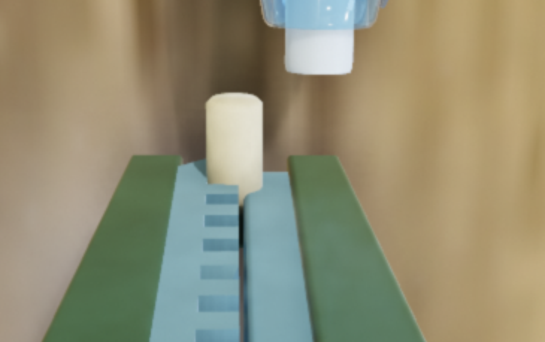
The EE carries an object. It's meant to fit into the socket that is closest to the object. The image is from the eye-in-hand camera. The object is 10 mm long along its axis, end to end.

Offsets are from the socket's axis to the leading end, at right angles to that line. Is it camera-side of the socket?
Yes.
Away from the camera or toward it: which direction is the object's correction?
Away from the camera.
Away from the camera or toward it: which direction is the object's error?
Toward the camera.
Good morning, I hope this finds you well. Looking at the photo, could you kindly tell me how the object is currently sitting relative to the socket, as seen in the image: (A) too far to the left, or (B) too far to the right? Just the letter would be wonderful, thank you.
A
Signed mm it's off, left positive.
5.3 mm
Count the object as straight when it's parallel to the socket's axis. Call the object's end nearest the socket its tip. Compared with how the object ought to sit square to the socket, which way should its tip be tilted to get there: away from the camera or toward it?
Away from the camera
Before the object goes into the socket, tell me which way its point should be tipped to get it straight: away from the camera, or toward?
Away
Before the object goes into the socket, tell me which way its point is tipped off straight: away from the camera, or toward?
Toward
